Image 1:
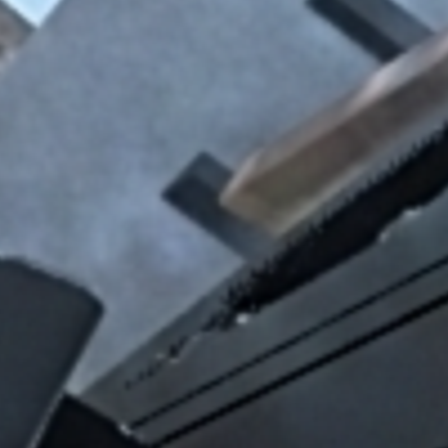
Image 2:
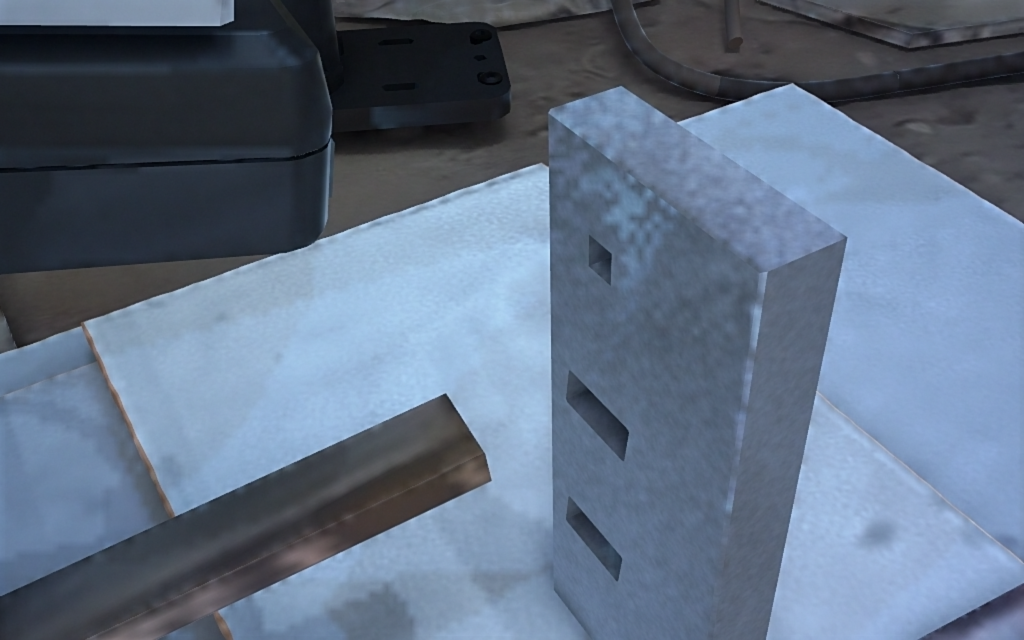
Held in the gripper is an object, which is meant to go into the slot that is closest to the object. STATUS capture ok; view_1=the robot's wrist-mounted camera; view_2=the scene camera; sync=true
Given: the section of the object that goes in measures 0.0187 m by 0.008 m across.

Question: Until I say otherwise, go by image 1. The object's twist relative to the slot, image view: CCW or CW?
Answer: CCW
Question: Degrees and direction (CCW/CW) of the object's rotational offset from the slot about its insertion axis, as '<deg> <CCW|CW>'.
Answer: 6.5 CCW
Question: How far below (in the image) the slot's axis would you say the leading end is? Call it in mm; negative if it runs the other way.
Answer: 5.7
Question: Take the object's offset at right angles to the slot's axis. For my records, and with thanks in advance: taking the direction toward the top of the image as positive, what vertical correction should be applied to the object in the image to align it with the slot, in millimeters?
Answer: +5.7 mm
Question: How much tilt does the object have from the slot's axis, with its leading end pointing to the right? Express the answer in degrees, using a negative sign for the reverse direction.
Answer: -12.1
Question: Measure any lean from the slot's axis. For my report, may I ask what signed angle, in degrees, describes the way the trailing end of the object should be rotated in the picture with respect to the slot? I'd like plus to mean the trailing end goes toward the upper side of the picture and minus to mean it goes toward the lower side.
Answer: -4.4°
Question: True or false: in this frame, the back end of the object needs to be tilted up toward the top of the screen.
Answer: False
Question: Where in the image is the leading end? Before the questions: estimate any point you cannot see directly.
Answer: x=294, y=219
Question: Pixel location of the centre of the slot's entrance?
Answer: x=238, y=215
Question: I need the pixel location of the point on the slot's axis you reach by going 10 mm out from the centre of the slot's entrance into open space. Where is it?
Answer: x=258, y=197
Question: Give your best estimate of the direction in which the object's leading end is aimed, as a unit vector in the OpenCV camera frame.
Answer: [-0.52, 0.30, 0.80]
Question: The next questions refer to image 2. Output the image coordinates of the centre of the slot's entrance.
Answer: x=596, y=415
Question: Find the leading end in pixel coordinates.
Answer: x=471, y=434
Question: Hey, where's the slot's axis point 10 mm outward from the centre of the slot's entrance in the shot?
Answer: x=548, y=437
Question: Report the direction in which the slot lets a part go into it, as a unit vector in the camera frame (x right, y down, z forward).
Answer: [0.86, -0.35, 0.38]
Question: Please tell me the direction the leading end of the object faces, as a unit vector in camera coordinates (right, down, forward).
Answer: [0.90, -0.40, 0.16]
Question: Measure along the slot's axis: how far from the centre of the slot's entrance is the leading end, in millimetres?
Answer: 22.8 mm
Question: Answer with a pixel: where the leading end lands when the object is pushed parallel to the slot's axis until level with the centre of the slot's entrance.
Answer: x=583, y=384
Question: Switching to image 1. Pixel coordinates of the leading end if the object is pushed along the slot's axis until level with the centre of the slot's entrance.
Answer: x=244, y=258
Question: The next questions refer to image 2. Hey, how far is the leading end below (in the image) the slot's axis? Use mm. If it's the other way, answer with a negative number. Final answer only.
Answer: -5.7
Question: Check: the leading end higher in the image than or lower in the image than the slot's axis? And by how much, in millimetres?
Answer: higher, 5.7 mm
